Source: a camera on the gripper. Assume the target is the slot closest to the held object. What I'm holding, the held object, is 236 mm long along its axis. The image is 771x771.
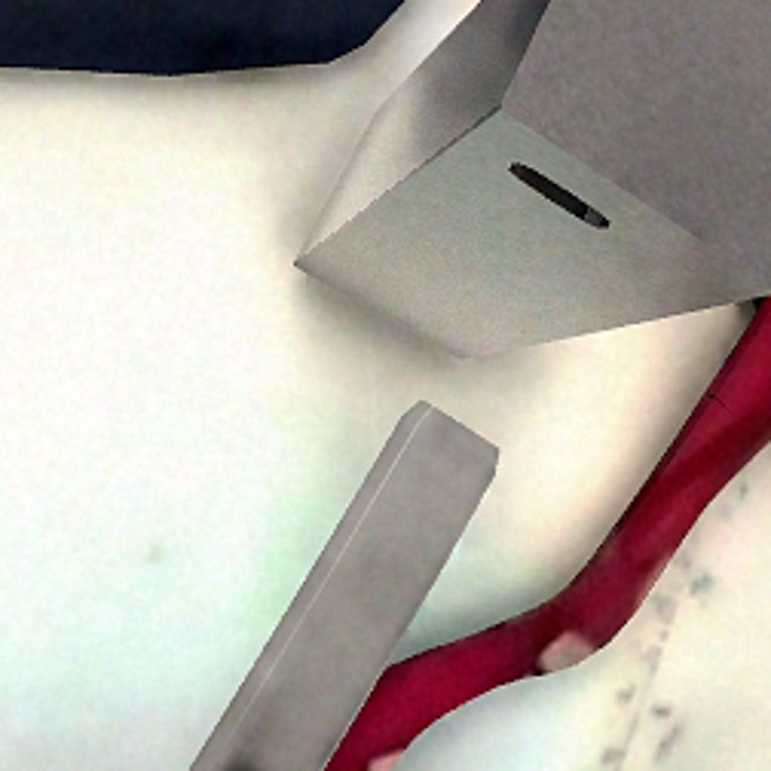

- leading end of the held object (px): [461, 425]
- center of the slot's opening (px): [560, 196]
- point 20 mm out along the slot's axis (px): [486, 363]
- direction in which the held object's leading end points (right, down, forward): [0.49, -0.79, 0.36]
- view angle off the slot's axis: 65 degrees
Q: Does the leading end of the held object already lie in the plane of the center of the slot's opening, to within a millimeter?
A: no
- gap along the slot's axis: 2.67 cm
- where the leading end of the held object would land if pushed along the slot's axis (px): [561, 200]
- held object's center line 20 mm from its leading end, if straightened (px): [374, 609]
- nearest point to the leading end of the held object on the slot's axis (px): [459, 423]
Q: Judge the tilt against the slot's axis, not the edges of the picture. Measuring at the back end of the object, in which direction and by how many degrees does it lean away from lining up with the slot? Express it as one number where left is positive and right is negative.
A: +5°
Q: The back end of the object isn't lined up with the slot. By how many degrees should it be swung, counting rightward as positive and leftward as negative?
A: +5°
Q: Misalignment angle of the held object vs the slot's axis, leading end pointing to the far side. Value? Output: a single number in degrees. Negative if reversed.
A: +1
